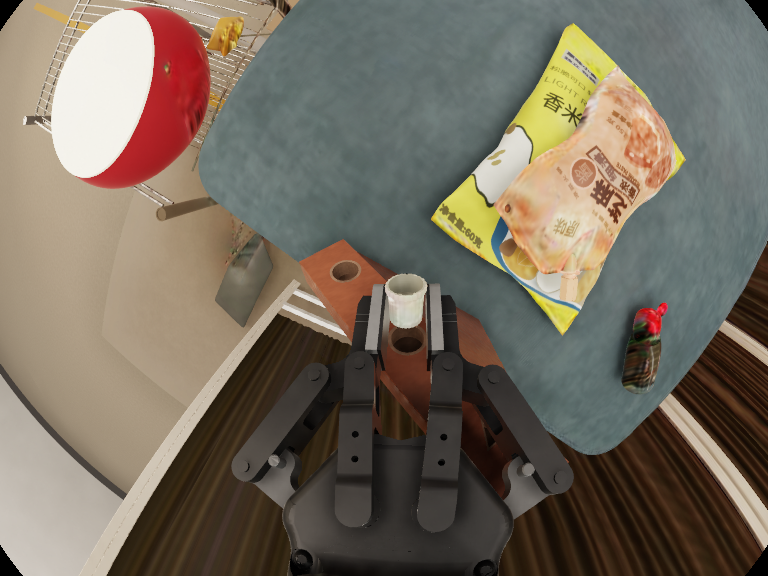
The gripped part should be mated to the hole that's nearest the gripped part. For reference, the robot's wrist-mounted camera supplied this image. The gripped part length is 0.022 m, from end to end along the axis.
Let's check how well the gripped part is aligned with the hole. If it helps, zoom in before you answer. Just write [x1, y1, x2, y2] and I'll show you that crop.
[350, 270, 450, 370]
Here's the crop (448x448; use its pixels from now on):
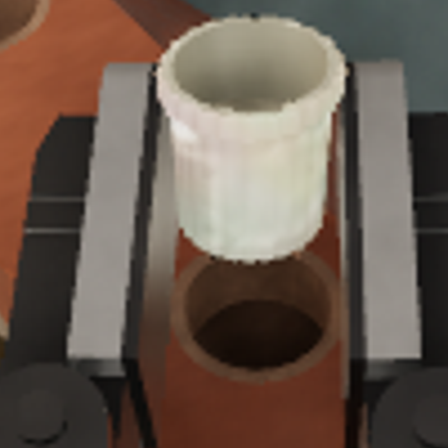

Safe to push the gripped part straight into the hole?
No. Swing the gripped part's tail end 13 degrees closer to the camera, pivoting on its leading end. Then slide it straight in.
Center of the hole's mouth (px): x=257, y=307
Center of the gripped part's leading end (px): x=250, y=222
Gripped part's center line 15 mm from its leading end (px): x=246, y=116
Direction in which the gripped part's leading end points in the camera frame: [0.07, 0.82, 0.57]
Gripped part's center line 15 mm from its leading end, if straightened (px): x=245, y=139
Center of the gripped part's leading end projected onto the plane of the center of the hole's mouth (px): x=256, y=305
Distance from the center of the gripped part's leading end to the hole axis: 0.3 mm
